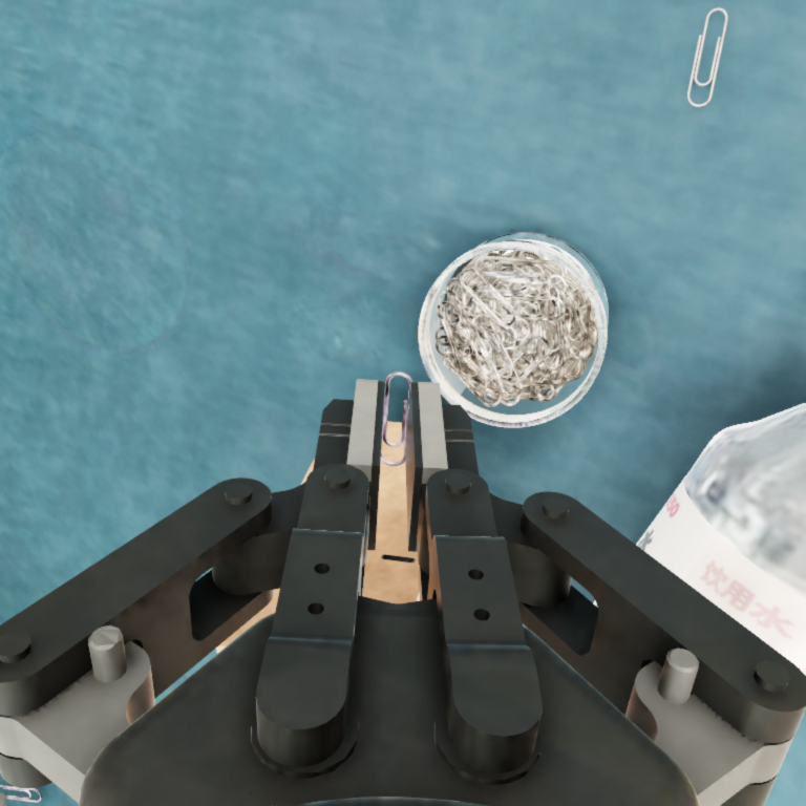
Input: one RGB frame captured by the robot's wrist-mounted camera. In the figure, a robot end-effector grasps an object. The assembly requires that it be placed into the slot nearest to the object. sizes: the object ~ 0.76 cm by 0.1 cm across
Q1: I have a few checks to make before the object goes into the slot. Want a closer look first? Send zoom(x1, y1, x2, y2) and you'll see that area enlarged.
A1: zoom(250, 330, 560, 640)
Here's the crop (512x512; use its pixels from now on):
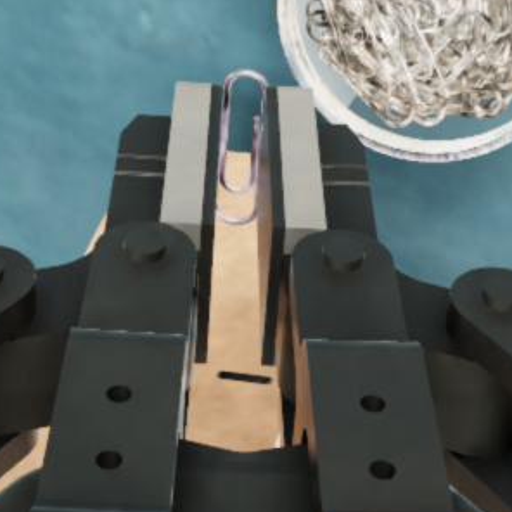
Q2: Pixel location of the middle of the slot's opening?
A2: (244,377)
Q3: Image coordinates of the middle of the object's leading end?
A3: (233,223)
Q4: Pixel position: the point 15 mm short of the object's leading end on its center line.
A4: (239,146)
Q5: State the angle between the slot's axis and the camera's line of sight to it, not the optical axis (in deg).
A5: 47
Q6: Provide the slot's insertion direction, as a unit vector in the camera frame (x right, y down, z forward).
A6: [0.04, 0.84, 0.54]
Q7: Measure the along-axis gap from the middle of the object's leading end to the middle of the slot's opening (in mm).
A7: 29
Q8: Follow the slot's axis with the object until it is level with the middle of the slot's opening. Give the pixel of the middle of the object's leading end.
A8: (242,364)
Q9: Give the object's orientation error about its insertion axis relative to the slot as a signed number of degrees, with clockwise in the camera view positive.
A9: -5°
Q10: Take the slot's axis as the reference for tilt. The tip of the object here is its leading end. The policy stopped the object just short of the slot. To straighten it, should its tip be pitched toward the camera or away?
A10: Its tip should be pitched toward the camera.
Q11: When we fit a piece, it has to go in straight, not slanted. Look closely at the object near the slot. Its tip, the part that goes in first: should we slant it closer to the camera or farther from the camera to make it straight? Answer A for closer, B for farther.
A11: A
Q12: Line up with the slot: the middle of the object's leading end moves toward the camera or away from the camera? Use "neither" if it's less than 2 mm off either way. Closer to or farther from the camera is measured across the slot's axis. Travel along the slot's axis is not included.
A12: toward
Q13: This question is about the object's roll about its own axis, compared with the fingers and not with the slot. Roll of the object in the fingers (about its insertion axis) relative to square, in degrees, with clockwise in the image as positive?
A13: 8°
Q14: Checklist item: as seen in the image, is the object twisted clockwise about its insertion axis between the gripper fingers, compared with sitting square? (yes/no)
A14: Yes
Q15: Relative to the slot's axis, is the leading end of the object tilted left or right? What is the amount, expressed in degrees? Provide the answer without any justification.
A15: 6 degrees left
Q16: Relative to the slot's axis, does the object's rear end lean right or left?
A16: right
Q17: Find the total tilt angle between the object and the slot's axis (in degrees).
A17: 7
